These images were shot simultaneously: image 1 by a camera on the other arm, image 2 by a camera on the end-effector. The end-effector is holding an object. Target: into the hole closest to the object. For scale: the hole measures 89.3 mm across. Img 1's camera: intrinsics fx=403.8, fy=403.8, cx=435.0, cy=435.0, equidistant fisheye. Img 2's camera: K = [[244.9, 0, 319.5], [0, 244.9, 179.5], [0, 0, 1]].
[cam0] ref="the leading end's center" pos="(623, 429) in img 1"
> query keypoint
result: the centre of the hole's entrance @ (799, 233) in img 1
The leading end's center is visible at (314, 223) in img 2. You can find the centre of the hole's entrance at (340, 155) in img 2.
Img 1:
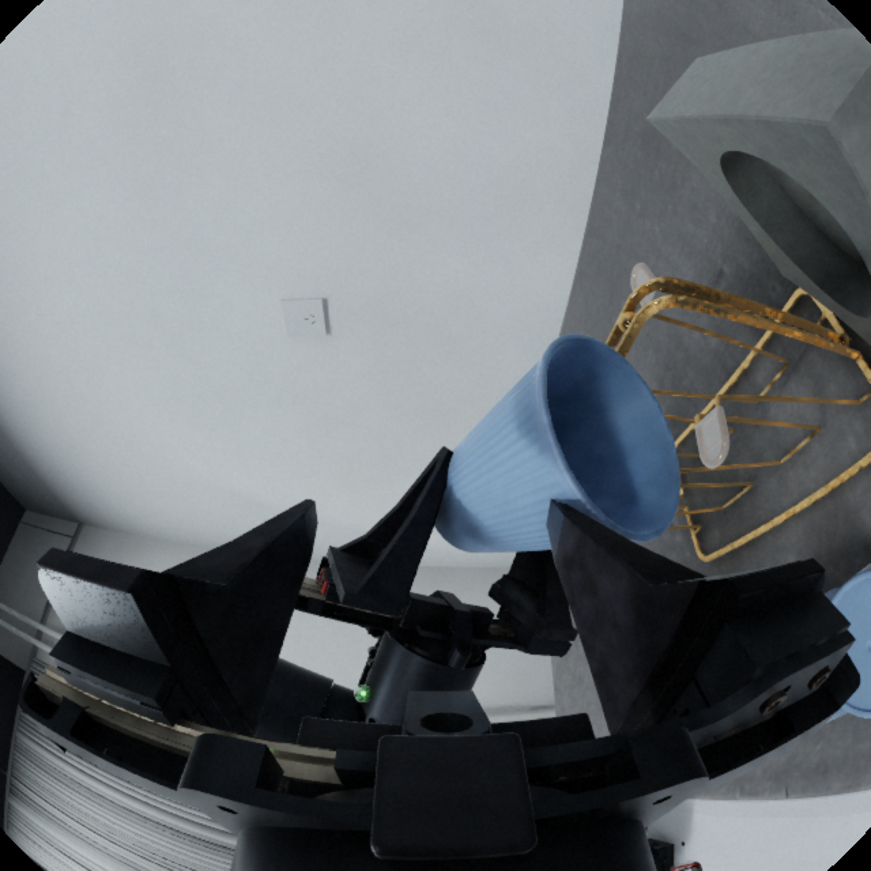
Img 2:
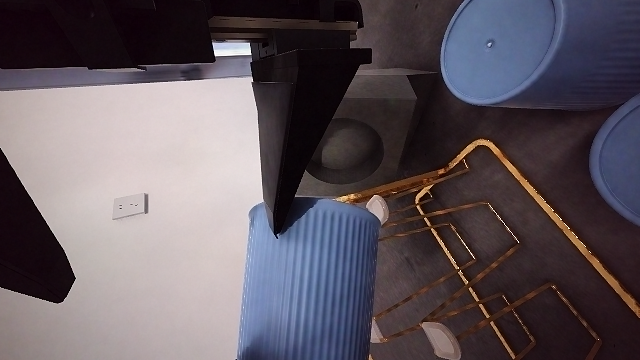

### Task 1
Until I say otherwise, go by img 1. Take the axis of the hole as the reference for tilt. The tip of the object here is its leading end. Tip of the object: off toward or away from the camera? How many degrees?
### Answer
Toward, 11.9°

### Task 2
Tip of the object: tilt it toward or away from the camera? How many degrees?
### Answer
Away, 11.9°

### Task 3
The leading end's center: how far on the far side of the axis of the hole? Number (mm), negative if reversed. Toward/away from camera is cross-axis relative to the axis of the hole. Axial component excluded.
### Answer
-37.6

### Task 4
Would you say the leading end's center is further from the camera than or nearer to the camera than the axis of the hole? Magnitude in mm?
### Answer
37.6 mm nearer
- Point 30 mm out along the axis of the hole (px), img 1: (757, 280)
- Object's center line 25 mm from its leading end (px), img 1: (577, 453)
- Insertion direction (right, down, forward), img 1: [0.50, -0.60, -0.62]
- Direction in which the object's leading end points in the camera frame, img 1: [0.47, -0.38, -0.80]
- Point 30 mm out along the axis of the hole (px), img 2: (341, 175)
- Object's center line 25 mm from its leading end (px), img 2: (311, 263)
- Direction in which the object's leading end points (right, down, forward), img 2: [0.08, -0.88, 0.47]
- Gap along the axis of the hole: 109.8 mm
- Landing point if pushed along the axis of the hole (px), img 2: (322, 128)
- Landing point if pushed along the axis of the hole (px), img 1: (828, 221)

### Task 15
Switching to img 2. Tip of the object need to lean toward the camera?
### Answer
No

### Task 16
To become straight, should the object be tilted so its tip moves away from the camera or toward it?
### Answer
It should be tilted so its tip moves away from the camera.
